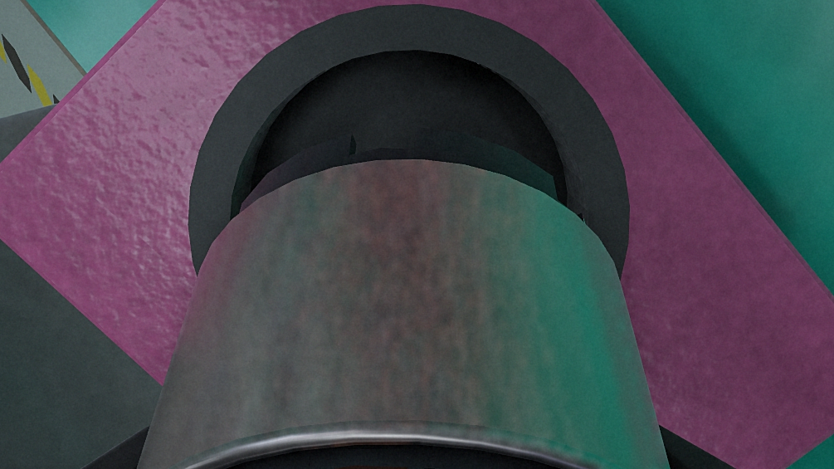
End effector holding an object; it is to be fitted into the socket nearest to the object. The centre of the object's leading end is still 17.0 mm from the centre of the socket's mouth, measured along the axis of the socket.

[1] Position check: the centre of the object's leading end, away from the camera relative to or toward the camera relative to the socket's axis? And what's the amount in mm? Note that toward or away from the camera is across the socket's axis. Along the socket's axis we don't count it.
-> Away, 0.3 mm
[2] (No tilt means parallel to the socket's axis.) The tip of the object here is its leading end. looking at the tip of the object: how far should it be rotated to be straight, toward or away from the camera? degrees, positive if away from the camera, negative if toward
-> +28°
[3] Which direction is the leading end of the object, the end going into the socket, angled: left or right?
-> right
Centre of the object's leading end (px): [409, 275]
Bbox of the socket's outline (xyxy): [231, 50, 588, 396]
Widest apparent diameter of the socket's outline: 358 px
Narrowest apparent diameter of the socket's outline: 345 px
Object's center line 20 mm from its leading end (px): [406, 431]
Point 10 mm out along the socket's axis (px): [410, 255]
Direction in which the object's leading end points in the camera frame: [0.02, -0.68, 0.73]
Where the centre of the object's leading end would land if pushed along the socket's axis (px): [408, 236]
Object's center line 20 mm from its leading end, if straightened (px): [411, 348]
